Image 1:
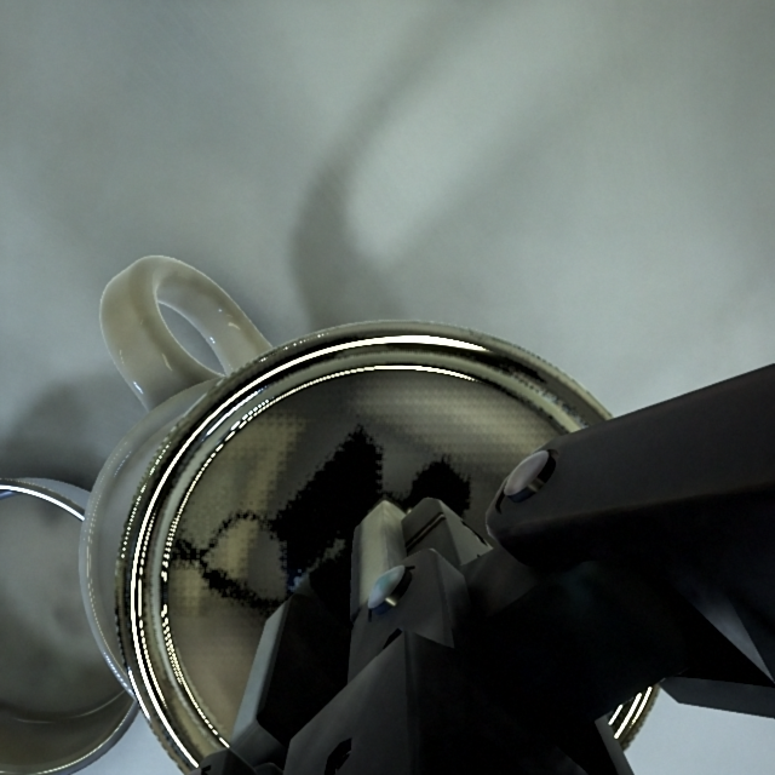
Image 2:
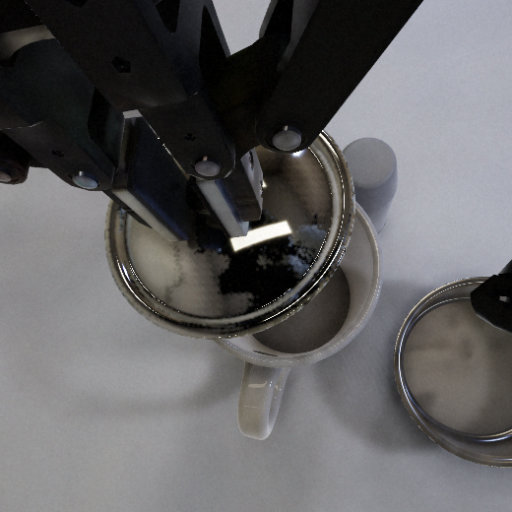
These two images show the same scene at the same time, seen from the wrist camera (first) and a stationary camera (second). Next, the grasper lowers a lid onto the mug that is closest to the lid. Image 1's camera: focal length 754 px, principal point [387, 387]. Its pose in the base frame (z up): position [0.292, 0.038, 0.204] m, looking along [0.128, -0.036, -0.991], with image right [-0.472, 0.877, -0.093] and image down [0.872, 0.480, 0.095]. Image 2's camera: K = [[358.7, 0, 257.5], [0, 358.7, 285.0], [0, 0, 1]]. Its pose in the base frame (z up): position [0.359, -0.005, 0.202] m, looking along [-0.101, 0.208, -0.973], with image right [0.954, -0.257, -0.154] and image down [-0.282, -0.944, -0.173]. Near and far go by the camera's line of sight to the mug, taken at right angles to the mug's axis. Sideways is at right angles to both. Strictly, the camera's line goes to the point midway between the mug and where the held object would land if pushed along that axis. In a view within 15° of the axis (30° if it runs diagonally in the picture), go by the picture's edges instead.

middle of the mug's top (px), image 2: [279, 264]
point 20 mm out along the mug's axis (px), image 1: [243, 615]
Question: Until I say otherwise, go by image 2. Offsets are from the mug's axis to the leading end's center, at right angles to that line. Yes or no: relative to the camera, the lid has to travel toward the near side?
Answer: Yes
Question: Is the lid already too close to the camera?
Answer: No
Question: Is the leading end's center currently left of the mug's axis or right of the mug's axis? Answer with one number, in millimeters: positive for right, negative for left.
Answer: -9.0
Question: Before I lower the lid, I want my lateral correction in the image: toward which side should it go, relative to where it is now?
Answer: The right.
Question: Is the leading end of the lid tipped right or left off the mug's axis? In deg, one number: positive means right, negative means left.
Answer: 1
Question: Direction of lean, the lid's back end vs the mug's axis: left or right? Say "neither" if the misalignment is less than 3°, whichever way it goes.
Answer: neither
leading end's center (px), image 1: [399, 598]
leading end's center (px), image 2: [223, 212]
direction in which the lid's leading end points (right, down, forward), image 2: [0.22, 0.25, 0.94]
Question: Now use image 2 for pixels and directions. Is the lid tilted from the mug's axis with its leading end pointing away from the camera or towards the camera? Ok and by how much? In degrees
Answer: towards, 6°
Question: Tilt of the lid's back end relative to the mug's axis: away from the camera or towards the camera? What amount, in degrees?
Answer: away, 6°
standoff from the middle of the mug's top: 15.1 mm
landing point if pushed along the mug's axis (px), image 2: [232, 225]
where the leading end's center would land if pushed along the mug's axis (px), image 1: [405, 569]
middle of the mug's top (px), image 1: [271, 576]
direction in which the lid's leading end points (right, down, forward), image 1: [-0.02, -0.10, 0.99]
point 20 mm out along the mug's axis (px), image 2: [274, 251]
